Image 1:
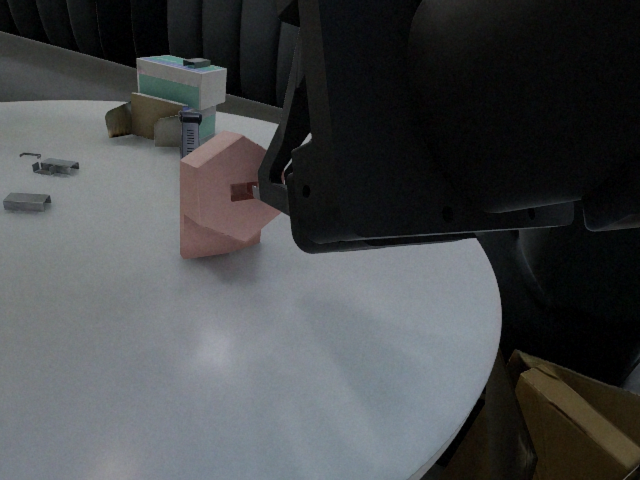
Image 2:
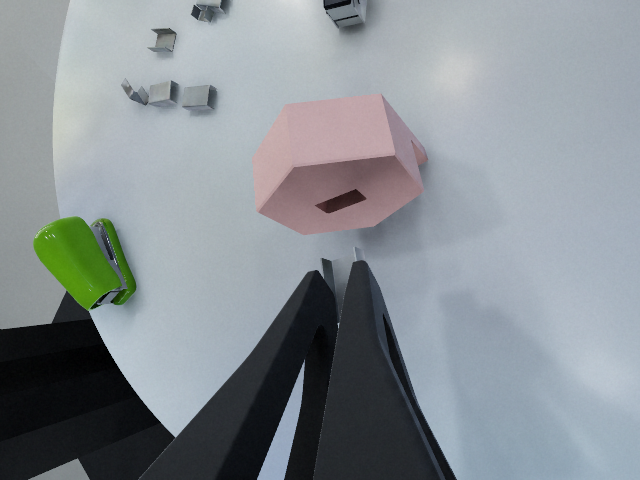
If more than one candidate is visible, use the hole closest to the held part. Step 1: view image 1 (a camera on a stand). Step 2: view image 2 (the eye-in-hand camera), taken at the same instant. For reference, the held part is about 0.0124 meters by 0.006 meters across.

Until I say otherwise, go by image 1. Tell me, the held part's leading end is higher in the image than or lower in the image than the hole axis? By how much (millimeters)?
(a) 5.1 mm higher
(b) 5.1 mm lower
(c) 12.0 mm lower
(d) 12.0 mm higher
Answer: a
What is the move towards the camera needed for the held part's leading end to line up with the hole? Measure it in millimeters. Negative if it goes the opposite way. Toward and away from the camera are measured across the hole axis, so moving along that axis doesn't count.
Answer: -2.7
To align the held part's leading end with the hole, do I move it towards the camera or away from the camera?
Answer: away
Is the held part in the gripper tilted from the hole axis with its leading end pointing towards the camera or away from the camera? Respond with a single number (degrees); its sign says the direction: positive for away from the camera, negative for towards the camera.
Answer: +1
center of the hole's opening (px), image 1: (244, 191)
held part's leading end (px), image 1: (264, 189)
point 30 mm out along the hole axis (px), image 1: (275, 205)
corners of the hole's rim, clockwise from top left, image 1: (230, 184), (257, 181), (257, 198), (230, 202)
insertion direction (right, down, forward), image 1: [-0.62, -0.31, 0.72]
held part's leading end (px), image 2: (342, 254)
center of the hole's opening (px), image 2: (341, 202)
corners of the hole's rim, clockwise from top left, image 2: (314, 205), (355, 188), (367, 199), (327, 214)
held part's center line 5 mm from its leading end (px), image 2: (344, 270)
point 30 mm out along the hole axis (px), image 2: (355, 288)
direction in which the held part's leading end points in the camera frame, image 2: [-0.12, -0.93, 0.35]
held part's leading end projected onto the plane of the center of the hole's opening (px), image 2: (332, 196)
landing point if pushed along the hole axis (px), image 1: (244, 180)
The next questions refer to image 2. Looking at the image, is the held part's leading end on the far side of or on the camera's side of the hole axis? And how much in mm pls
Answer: camera's side, 5.2 mm
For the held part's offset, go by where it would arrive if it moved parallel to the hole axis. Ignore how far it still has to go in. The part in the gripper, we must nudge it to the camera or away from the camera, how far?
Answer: Away from the camera, 5.2 mm.
